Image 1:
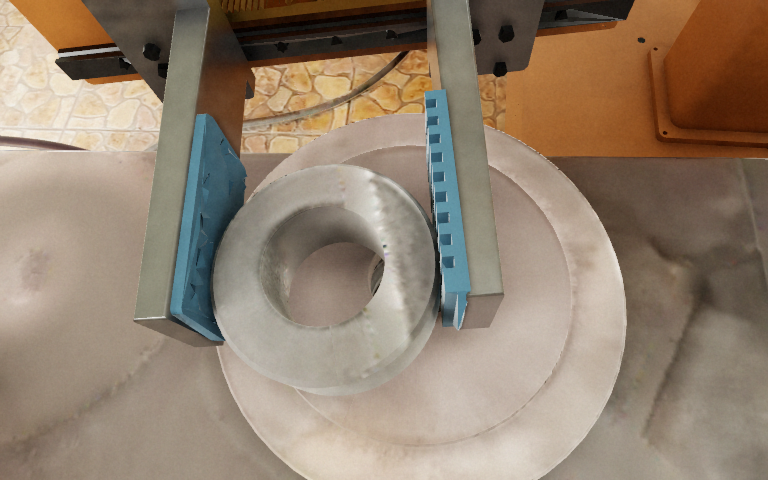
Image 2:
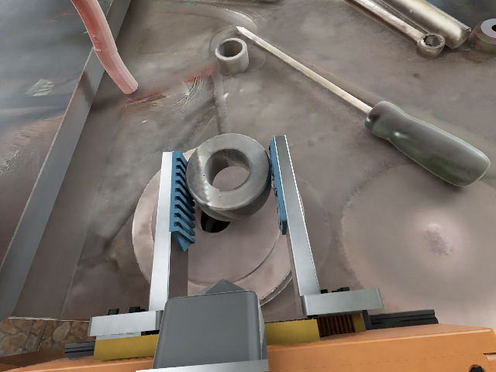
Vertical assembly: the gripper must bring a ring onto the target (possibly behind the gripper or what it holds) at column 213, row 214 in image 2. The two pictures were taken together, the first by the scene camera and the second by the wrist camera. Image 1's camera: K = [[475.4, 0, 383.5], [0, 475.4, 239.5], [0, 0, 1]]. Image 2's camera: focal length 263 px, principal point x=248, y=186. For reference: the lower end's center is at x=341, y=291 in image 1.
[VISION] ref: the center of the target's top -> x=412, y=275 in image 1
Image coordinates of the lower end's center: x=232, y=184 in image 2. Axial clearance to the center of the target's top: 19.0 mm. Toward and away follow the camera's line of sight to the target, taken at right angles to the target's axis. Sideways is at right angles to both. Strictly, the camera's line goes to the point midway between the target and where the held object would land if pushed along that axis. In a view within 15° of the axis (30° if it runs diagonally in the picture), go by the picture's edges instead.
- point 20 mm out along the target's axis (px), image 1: x=409, y=245
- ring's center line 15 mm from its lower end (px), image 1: x=326, y=268
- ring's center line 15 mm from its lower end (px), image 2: x=227, y=171
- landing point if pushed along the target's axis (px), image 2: x=238, y=197
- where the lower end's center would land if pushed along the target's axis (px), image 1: x=353, y=313

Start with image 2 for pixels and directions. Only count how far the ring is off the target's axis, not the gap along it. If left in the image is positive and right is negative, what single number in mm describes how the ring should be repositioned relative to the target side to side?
+18 mm

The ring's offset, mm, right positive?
18 mm

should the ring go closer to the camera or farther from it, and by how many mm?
closer to the camera, 2 mm

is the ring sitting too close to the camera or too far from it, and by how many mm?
too far from the camera, 2 mm

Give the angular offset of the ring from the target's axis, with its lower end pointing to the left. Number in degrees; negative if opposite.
1

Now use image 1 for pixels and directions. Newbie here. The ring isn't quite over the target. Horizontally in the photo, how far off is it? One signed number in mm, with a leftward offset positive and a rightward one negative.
+17 mm
